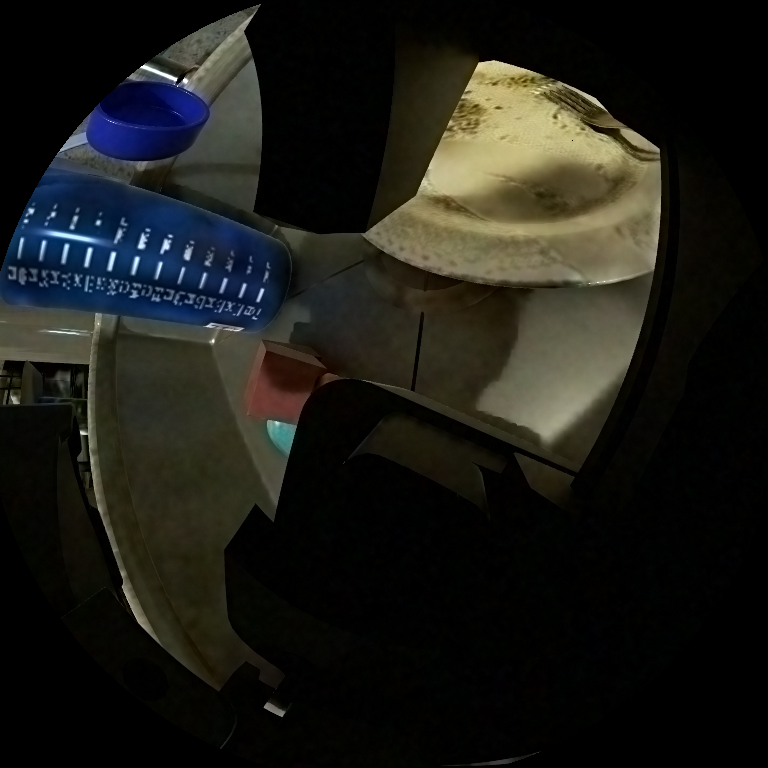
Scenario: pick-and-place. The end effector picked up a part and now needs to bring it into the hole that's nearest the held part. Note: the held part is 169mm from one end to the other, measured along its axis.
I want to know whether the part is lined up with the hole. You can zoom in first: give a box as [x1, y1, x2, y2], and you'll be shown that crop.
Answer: [270, 330, 370, 430]
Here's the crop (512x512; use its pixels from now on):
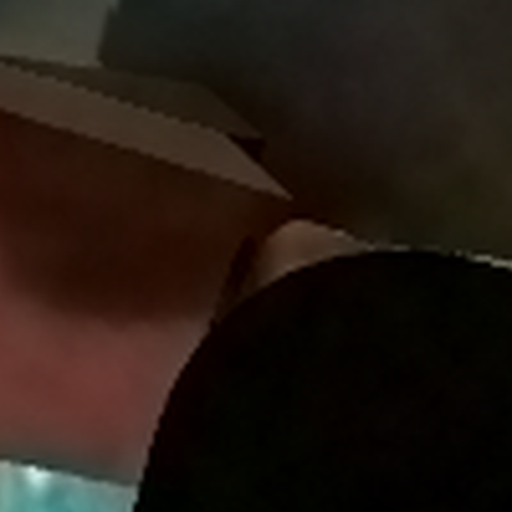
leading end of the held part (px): [264, 249]
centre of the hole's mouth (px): [228, 296]
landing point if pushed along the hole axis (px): [260, 243]
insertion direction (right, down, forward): [-0.49, -0.34, 0.80]

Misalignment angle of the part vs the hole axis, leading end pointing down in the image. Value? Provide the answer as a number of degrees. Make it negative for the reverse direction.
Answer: -7

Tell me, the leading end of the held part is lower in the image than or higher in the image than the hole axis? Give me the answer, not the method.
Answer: higher

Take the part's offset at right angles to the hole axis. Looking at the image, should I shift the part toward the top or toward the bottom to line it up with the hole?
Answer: Shift it toward the bottom of the image.
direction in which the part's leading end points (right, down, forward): [-0.60, -0.42, 0.68]
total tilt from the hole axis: 10°
